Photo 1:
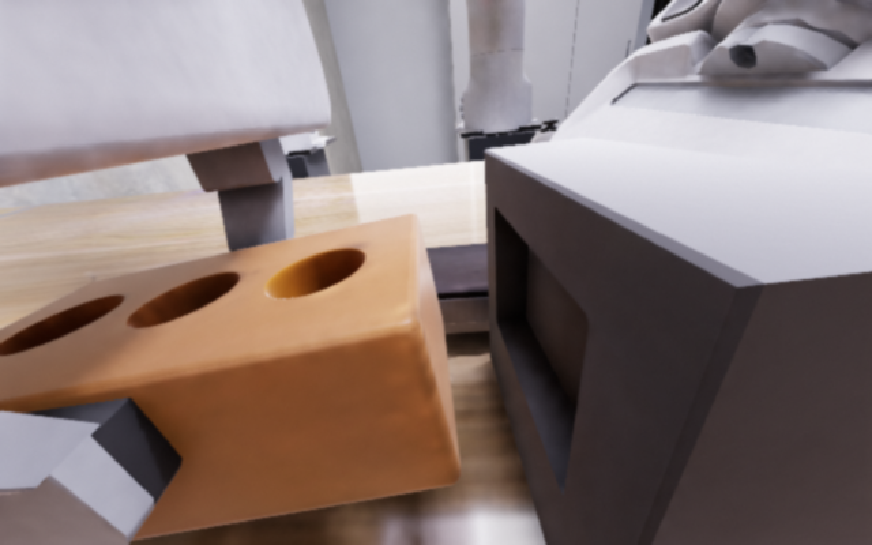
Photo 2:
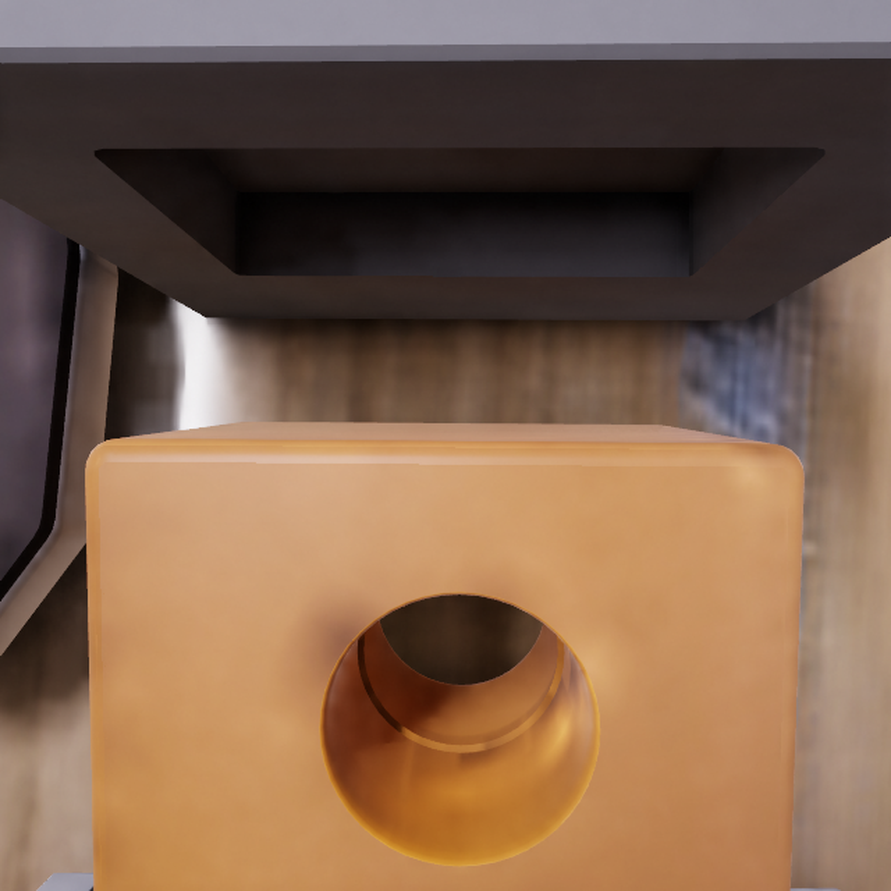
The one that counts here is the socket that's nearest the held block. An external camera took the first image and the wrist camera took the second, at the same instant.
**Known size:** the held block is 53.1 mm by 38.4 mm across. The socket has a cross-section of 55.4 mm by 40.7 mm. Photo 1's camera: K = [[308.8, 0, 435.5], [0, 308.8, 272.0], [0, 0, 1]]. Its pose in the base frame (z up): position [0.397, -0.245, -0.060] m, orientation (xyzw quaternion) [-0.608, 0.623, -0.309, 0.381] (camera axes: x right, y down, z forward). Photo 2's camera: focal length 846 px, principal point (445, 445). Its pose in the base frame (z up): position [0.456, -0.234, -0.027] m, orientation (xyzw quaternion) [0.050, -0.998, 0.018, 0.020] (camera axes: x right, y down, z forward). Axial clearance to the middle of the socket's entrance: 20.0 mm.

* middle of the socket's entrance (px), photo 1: (521, 320)
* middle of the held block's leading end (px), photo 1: (435, 320)
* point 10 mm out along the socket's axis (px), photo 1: (479, 325)
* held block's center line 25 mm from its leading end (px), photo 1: (333, 340)
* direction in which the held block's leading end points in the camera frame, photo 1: [0.98, -0.20, -0.05]
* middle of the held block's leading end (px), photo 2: (446, 430)
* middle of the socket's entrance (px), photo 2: (458, 227)
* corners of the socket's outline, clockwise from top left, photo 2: (85, 148), (833, 147), (690, 277), (237, 275)
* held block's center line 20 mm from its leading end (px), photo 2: (445, 638)
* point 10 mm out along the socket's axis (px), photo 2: (457, 329)
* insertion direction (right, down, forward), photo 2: [0.01, -1.00, 0.03]
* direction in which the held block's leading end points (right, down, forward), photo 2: [0.01, -1.00, -0.06]
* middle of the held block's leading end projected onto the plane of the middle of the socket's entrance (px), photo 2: (449, 221)
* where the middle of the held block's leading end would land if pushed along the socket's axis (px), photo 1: (520, 310)

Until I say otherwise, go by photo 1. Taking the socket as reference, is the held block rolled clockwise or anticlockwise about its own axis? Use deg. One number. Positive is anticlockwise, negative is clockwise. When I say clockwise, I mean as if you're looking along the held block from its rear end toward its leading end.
-1

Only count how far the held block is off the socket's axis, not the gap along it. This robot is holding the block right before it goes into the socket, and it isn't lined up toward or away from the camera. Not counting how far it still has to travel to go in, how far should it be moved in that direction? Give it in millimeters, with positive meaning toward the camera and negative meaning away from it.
-0.6 mm

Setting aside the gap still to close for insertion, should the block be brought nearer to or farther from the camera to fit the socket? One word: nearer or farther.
farther

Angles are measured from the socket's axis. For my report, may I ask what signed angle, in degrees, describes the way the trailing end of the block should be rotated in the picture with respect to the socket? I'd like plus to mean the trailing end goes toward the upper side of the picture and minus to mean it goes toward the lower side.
+5°

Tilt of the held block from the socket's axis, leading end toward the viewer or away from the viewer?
toward

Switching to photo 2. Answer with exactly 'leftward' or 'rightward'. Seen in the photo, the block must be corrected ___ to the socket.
rightward

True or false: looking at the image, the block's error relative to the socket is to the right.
False
